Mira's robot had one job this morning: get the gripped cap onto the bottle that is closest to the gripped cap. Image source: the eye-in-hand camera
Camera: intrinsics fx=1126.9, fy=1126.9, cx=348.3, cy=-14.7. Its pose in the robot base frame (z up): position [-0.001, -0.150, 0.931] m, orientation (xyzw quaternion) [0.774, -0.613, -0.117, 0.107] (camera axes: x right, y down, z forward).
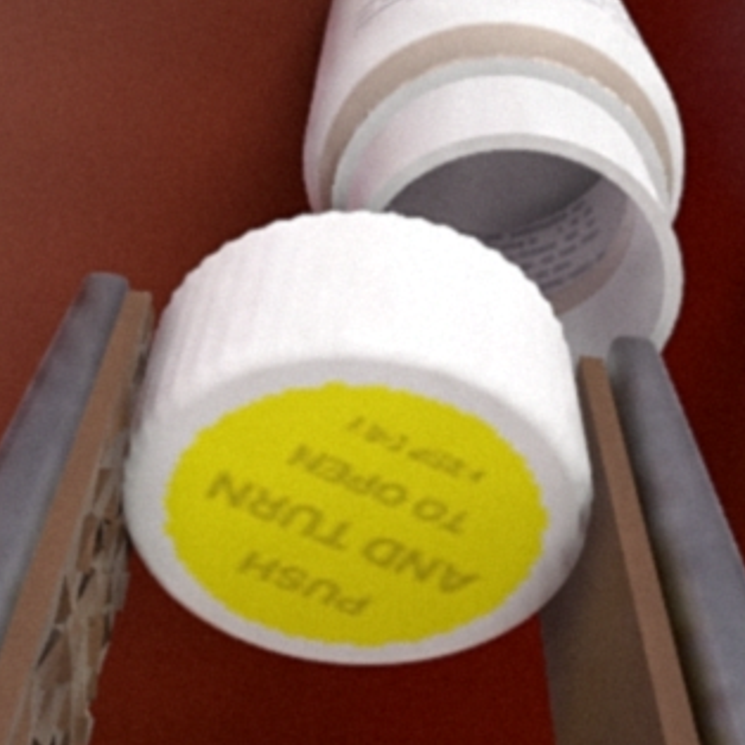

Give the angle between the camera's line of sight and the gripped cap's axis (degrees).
46
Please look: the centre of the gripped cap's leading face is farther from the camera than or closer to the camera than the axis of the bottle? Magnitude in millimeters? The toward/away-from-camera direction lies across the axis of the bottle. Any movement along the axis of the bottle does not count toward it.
6 mm farther
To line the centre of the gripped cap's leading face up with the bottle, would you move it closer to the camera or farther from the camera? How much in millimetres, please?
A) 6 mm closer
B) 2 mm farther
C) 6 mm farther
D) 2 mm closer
A
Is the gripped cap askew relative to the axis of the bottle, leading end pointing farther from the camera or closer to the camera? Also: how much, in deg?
8 degrees closer
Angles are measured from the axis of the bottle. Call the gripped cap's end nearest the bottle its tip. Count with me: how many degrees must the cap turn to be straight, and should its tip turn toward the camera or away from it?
8 degrees, away from the camera.
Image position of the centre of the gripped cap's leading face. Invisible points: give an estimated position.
(359, 378)
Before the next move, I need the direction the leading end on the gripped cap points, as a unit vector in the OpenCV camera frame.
[0.04, -0.44, 0.89]
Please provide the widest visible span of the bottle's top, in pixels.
344
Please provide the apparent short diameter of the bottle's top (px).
295
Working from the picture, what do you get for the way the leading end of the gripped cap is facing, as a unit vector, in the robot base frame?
[0.14, 0.04, -0.99]
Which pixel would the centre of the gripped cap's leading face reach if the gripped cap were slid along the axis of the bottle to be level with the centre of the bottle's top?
(361, 346)
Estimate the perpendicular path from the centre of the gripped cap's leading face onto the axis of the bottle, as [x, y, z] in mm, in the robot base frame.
[9.6, -11.6, 0.0]
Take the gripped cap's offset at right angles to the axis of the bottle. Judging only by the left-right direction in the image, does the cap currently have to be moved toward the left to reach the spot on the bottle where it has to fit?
No
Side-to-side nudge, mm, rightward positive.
14 mm
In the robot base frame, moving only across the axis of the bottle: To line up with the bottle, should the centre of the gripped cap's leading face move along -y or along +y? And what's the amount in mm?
12 mm -y
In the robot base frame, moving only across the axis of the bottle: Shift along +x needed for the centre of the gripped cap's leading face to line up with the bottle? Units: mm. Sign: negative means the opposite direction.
10
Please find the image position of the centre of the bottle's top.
(509, 287)
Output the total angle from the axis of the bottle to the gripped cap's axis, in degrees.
8
